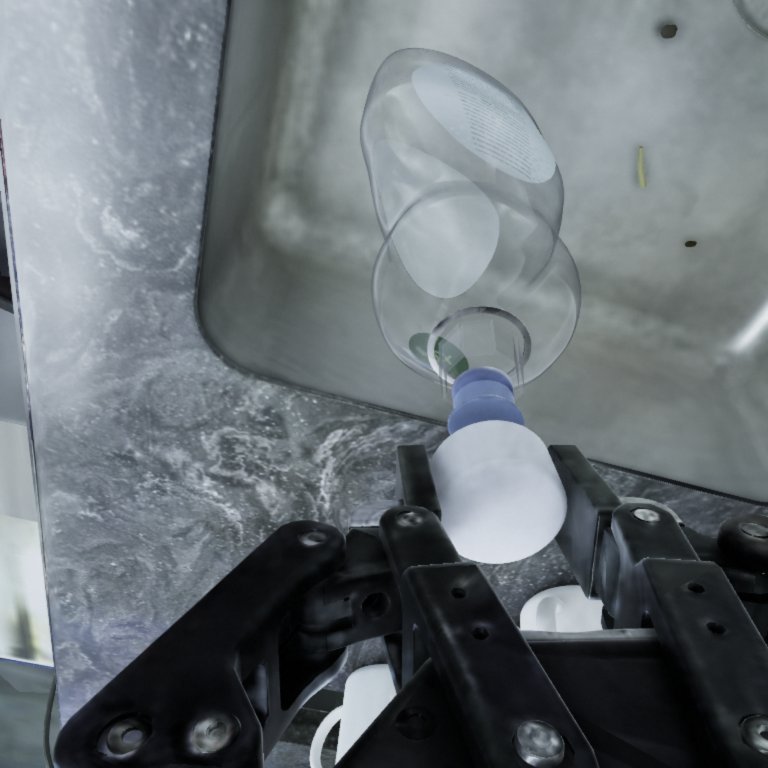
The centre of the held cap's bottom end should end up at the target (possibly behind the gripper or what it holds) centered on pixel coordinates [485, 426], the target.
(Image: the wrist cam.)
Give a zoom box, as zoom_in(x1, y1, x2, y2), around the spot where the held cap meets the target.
zoom_in(340, 360, 590, 610)
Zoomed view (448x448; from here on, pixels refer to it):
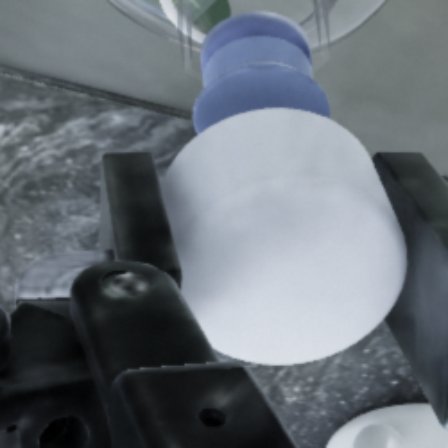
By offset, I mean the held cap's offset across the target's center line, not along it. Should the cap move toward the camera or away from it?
toward
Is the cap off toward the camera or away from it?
away
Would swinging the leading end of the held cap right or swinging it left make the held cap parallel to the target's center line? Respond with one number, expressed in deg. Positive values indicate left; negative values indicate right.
-7.1
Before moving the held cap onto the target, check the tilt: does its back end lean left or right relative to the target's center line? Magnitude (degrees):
right, 7.1 degrees
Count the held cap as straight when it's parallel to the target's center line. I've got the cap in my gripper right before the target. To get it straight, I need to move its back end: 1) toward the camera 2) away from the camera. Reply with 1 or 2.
2
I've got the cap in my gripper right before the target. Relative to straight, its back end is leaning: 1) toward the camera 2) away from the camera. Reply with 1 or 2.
1
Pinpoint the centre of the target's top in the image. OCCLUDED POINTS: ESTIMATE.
(261, 119)
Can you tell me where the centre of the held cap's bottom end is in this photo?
(267, 201)
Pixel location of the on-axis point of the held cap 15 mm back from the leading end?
(287, 267)
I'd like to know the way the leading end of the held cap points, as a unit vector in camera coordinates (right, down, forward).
[-0.03, -0.46, 0.89]
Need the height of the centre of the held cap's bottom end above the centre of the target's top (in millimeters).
12.9 mm
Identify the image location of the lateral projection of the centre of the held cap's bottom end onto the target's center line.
(267, 183)
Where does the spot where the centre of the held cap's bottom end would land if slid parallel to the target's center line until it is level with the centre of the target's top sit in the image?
(261, 137)
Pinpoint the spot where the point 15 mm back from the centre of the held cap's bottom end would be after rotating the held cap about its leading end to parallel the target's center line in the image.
(274, 286)
